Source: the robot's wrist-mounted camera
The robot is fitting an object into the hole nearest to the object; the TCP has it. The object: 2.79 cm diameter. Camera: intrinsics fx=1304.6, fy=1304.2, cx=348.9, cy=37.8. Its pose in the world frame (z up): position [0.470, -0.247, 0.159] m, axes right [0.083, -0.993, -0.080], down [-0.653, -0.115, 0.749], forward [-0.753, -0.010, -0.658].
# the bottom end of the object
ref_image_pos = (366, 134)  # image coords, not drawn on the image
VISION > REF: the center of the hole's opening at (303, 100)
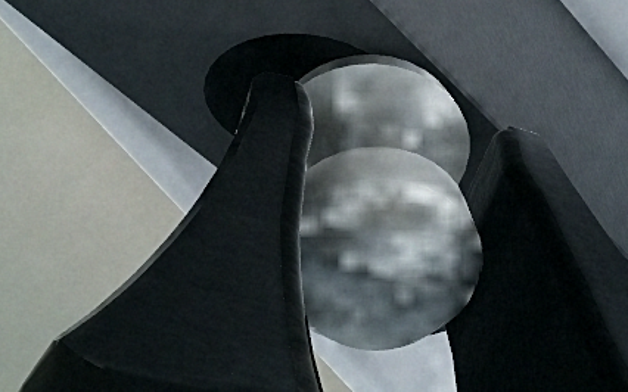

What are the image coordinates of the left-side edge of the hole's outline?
(203, 89)
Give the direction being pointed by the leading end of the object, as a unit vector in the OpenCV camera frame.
[-0.03, -0.51, 0.86]
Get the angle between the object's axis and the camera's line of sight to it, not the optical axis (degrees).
35 deg
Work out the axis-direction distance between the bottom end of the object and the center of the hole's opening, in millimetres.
5 mm
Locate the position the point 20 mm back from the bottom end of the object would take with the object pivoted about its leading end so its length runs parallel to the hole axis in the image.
(355, 257)
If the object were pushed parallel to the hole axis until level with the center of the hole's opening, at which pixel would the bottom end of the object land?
(369, 106)
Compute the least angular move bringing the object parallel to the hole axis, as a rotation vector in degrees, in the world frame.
[-5, -19, 0]
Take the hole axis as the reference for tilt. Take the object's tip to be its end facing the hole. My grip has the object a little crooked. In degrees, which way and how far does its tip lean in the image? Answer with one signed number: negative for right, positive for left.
5°
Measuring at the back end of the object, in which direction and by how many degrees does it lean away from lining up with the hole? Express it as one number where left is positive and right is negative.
-5°
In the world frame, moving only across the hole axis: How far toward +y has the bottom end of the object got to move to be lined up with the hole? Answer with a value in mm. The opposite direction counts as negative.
9
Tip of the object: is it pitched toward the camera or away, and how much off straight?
Away, 19°
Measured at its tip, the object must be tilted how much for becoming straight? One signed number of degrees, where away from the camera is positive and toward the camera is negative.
-19°
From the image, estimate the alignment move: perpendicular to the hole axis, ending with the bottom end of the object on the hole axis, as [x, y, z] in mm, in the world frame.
[-0.4, 9.3, 0.0]
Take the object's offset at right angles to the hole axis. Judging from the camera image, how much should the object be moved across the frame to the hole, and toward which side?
9 mm toward the left
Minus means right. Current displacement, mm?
-9 mm
